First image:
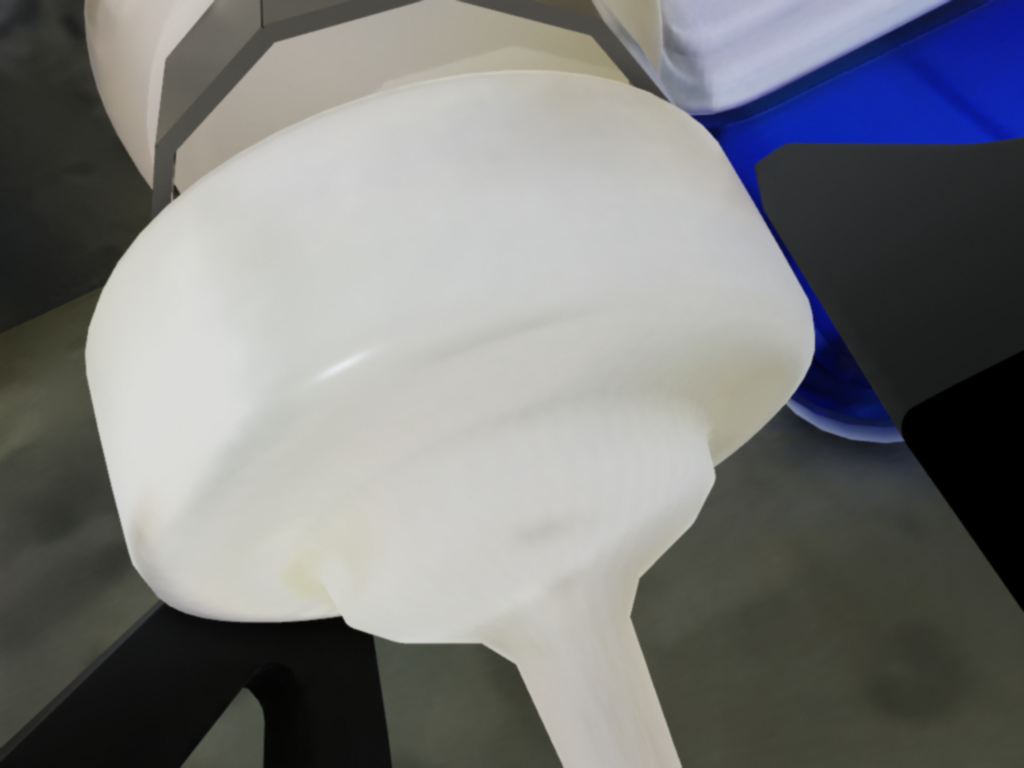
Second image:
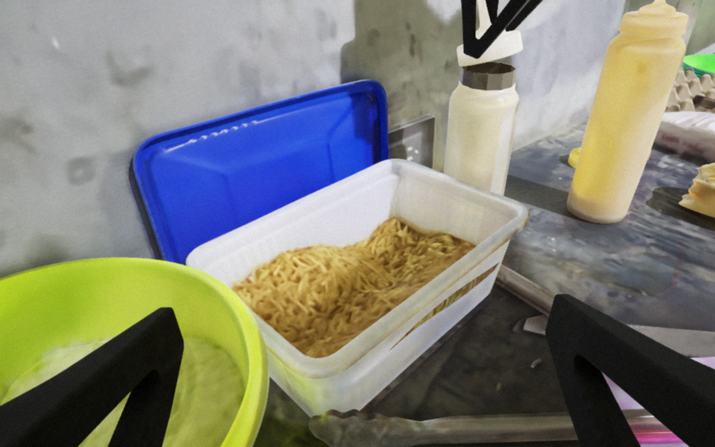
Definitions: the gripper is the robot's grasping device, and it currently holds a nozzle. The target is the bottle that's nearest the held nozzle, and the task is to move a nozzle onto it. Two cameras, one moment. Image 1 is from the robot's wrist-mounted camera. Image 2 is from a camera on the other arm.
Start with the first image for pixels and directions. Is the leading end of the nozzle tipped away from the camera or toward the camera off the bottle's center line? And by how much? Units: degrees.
Toward, 15°

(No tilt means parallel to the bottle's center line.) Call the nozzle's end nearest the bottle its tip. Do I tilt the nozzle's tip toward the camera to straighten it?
No.

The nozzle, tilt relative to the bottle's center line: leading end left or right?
Left

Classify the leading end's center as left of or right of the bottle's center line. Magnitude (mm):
Left, 0.7 mm

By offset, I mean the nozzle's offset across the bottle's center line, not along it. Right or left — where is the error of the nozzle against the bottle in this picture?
Left

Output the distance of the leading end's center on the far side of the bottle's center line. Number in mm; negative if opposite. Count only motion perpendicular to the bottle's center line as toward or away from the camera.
-0.1
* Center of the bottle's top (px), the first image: (436, 254)
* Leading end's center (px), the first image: (442, 316)
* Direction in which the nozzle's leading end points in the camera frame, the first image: [-0.36, -0.84, 0.39]
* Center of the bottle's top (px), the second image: (488, 67)
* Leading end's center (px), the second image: (490, 58)
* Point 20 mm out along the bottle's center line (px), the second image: (491, 44)
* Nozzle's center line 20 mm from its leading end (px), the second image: (486, 35)
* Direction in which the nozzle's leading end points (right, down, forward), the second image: [0.27, 0.89, 0.36]
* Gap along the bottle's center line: 8.3 mm
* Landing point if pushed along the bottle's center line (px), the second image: (489, 67)
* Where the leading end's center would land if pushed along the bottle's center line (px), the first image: (429, 254)
